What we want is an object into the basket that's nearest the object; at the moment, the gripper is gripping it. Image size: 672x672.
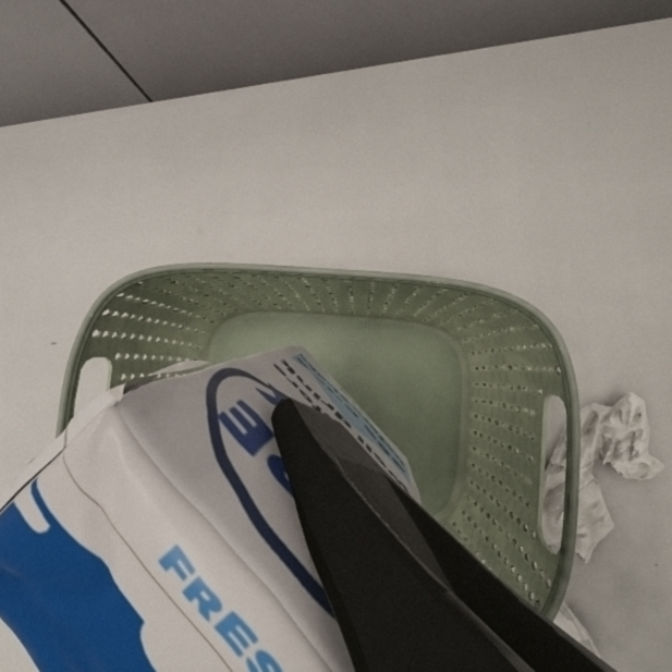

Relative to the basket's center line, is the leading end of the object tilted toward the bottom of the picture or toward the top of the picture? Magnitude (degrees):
4 degrees up
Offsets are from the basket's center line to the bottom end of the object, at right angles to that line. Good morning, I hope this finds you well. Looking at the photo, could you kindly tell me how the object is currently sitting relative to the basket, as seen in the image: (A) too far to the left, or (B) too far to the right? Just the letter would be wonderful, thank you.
B
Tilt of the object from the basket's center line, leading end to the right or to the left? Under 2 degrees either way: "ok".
ok
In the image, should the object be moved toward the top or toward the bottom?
Bottom
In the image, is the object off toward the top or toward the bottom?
Top
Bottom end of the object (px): [322, 430]
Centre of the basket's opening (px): [305, 455]
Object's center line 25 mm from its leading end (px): [310, 451]
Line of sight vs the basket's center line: 18 degrees
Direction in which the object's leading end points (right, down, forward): [0.10, -0.01, 0.99]
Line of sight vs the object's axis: 18 degrees
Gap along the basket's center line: 2.5 mm
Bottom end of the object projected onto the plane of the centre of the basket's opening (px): [323, 429]
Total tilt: 4 degrees
